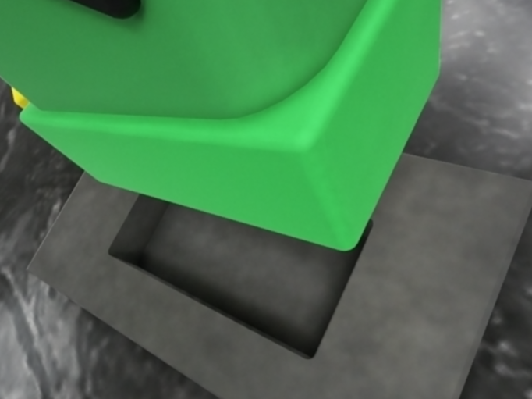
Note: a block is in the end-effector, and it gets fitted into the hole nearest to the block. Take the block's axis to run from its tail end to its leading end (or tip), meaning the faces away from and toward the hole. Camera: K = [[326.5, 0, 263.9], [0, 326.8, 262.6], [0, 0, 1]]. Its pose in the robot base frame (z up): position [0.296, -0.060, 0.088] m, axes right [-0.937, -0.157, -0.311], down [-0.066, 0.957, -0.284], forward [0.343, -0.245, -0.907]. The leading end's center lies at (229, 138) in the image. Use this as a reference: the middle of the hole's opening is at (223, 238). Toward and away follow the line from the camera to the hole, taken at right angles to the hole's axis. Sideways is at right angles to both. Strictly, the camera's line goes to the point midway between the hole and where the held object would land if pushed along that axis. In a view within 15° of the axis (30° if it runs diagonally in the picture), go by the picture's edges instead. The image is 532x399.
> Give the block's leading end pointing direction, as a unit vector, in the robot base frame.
[-0.15, 0.16, -0.98]

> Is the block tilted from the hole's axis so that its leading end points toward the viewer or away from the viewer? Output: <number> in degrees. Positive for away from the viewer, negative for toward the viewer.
-12

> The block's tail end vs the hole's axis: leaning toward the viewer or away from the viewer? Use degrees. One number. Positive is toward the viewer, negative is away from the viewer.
-12

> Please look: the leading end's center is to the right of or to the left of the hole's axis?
Right

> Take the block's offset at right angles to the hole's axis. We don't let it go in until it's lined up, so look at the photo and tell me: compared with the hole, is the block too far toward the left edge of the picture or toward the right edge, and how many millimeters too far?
Toward the right edge, 15.4 mm

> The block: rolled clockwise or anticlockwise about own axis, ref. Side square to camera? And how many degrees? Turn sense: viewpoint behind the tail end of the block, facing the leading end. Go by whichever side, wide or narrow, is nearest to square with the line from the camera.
Anticlockwise, 34 degrees

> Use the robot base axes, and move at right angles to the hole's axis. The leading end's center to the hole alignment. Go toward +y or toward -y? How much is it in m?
+y, 0.0114 m

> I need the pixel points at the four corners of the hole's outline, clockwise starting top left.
(162, 153), (375, 219), (311, 362), (106, 253)

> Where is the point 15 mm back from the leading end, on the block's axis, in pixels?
(179, 63)

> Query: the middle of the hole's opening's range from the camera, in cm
8.4 cm

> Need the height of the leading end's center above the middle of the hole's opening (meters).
0.0239 m

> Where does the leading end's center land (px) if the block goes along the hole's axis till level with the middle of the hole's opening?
(268, 198)
